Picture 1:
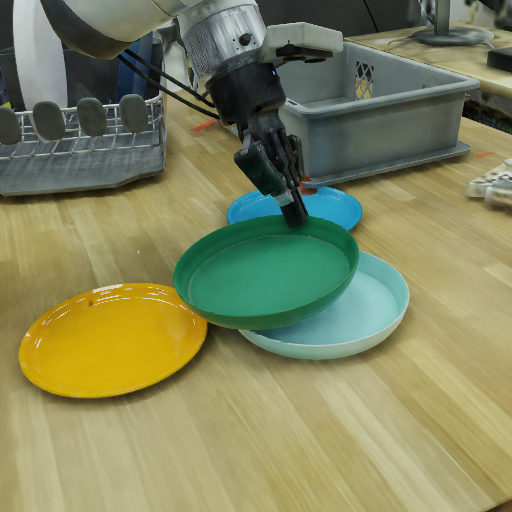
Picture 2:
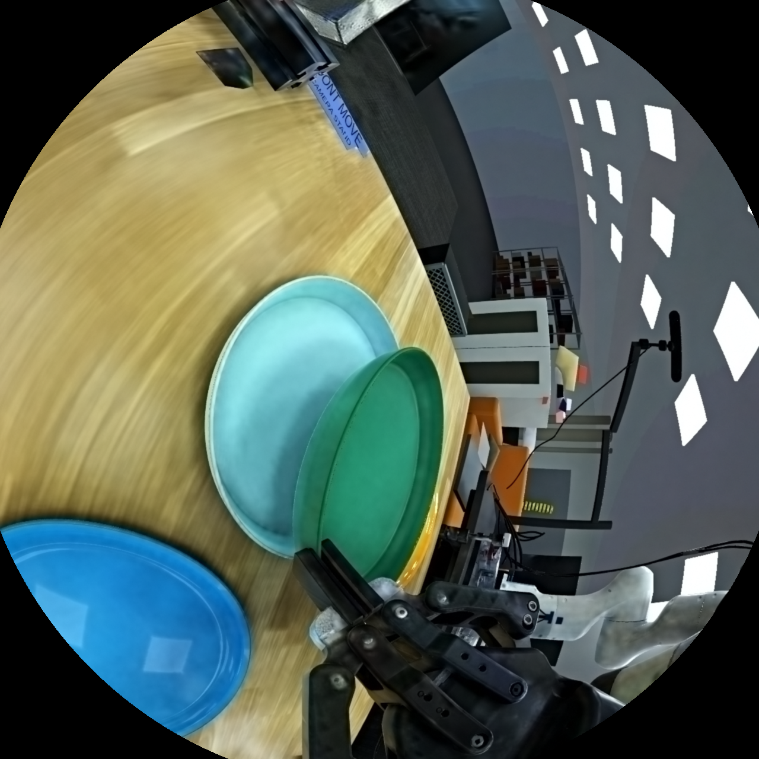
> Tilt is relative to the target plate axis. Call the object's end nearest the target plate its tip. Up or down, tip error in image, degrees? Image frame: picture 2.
Up 3.2°
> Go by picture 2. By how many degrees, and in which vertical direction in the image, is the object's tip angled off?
3.2° up
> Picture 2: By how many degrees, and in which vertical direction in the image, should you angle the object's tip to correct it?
3.2° down
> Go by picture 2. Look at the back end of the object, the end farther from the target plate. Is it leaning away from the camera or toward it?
Away
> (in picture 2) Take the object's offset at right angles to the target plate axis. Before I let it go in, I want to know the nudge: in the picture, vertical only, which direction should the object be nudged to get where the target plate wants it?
Up
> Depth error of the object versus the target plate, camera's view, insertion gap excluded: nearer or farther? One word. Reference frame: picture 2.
farther
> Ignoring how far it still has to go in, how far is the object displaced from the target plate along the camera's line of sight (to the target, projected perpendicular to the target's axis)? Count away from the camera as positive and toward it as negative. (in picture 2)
+30.1 mm
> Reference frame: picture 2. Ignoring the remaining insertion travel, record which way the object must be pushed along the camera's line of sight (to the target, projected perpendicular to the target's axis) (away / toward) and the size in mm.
Toward, 30.1 mm
